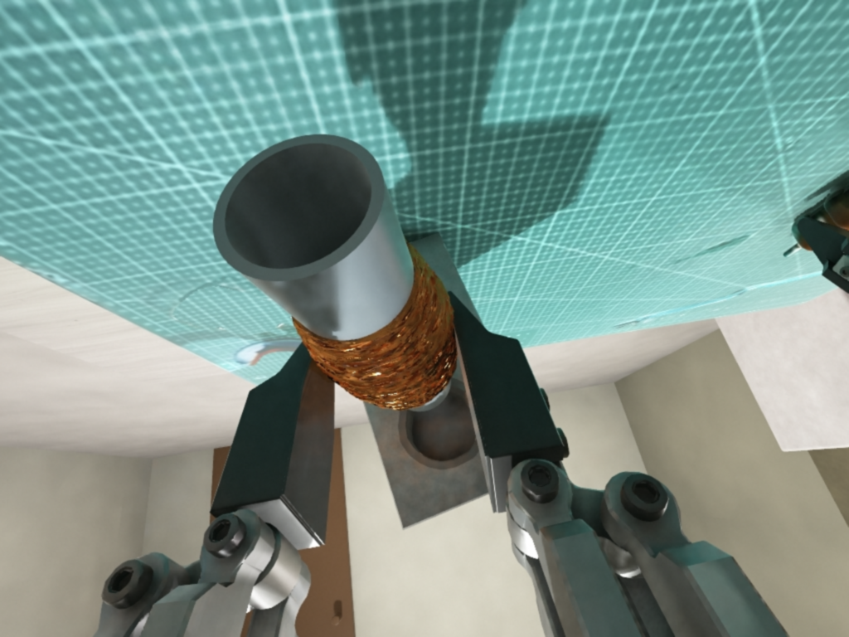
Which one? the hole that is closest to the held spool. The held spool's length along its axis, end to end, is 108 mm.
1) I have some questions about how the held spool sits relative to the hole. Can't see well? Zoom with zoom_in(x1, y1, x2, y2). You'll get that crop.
zoom_in(310, 250, 590, 530)
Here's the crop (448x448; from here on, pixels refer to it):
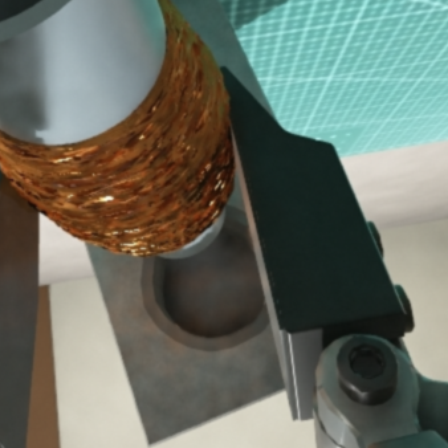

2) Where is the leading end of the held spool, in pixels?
(175, 208)

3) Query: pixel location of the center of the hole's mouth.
(211, 274)

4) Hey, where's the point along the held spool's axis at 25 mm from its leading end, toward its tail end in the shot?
(157, 181)

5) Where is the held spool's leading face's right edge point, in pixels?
(225, 206)

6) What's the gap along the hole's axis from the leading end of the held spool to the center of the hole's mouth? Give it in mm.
Unclear when looking along the axis: probably 1 to 17 mm. A look from the side would help.

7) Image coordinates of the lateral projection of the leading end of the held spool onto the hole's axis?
(210, 271)

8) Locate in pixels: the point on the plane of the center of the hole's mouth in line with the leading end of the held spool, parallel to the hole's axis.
(178, 213)

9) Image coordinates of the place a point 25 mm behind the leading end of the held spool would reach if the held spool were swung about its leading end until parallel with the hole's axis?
(165, 180)

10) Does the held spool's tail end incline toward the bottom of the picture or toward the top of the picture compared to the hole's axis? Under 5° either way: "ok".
ok

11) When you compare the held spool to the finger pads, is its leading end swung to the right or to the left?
right

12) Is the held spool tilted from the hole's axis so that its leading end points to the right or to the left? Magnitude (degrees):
right, 4°

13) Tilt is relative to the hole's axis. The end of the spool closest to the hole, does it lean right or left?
It leans right.

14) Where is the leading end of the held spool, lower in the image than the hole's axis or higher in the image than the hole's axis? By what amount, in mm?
higher, 15.4 mm

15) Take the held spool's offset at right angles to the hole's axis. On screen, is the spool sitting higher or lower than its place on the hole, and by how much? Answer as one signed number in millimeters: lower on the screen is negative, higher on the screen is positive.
+15.4 mm

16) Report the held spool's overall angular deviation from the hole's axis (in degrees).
4°
